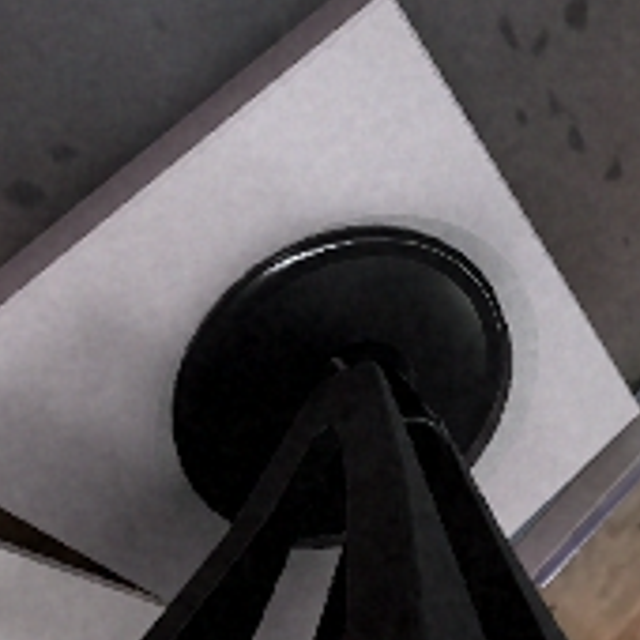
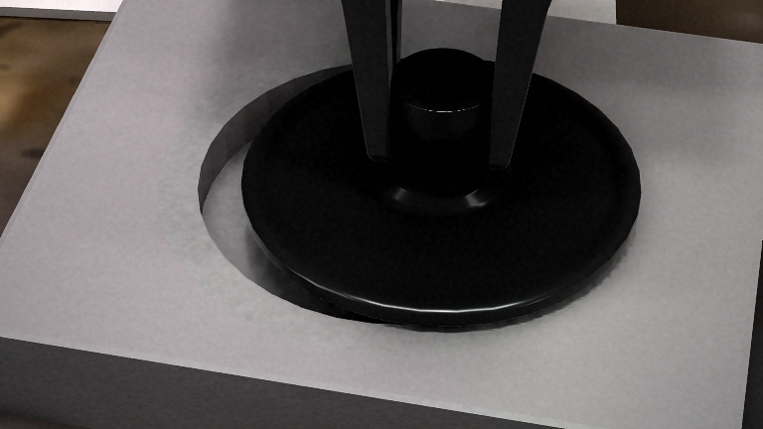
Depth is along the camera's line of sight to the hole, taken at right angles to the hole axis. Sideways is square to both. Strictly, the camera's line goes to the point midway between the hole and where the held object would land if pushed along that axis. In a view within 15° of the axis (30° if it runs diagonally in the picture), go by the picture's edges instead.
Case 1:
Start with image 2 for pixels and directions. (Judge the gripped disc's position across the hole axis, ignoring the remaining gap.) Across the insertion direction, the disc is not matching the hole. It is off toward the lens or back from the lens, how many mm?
Toward the lens, 2.2 mm.
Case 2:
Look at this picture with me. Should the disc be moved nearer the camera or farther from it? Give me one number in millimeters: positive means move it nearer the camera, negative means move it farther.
-2.2 mm
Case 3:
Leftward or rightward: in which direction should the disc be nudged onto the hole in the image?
Leftward
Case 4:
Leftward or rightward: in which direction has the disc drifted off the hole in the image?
Rightward
